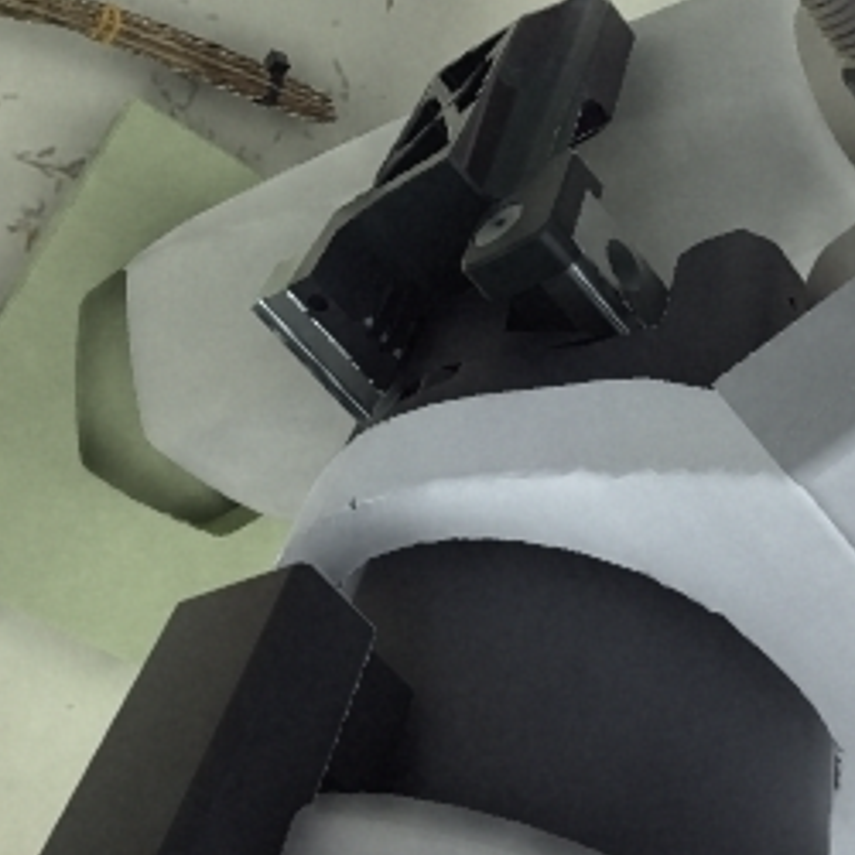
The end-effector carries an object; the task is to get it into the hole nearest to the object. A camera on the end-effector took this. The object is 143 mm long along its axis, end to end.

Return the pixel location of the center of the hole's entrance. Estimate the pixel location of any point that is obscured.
(221, 375)
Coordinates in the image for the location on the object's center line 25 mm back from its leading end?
(325, 324)
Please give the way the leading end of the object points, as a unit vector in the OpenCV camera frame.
[-0.67, 0.35, 0.65]
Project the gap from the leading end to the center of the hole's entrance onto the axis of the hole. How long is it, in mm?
Hard to tell from this far: probably 0 to 26 mm. A closer look would help.
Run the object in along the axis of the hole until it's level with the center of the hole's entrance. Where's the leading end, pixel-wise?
(231, 355)
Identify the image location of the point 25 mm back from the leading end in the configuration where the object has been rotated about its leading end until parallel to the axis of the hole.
(289, 357)
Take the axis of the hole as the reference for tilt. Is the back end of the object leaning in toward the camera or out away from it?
away
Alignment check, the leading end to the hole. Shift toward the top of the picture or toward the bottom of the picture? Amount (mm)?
5 mm down
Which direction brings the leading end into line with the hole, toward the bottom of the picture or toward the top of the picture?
Down
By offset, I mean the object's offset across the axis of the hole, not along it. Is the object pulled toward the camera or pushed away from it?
pushed
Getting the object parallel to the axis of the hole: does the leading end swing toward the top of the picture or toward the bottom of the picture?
Up
